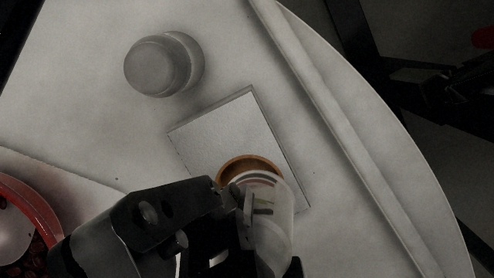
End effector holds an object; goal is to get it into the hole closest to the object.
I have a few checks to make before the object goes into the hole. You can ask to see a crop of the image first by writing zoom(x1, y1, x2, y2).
zoom(180, 110, 330, 260)
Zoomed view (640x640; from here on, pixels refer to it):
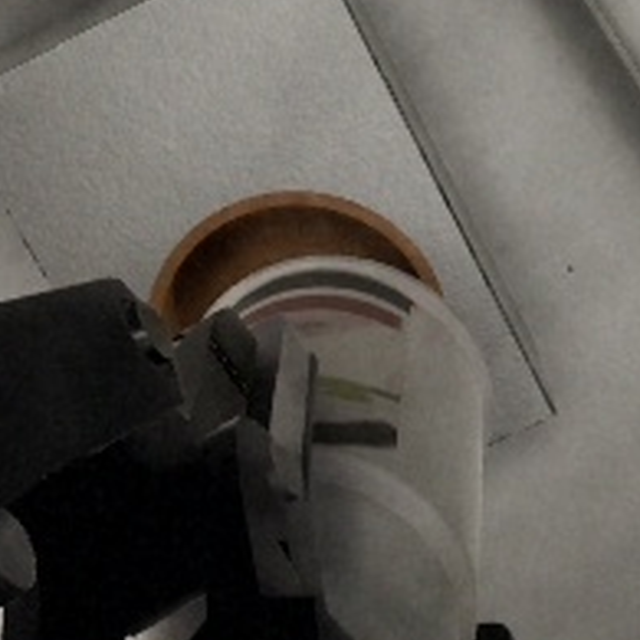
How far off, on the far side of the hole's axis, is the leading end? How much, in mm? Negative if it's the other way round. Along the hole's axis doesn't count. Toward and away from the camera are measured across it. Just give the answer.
-5.2
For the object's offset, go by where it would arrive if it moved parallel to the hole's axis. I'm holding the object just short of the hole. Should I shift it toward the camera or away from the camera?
I should shift it away from the camera.
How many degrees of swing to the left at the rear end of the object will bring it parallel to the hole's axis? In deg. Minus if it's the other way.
-5
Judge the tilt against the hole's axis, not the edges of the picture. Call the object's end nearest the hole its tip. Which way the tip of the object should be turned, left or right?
It should be turned to the left.
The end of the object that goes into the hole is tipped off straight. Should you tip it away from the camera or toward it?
away
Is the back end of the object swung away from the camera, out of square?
Yes
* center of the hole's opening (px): (296, 336)
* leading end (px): (335, 397)
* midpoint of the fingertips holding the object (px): (328, 526)
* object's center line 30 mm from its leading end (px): (316, 509)
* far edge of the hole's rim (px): (293, 462)
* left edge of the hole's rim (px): (159, 332)
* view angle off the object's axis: 27 degrees
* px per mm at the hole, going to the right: 6.2
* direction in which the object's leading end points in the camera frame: [0.11, -0.29, 0.95]
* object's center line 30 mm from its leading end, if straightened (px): (335, 500)
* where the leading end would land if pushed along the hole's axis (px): (335, 307)
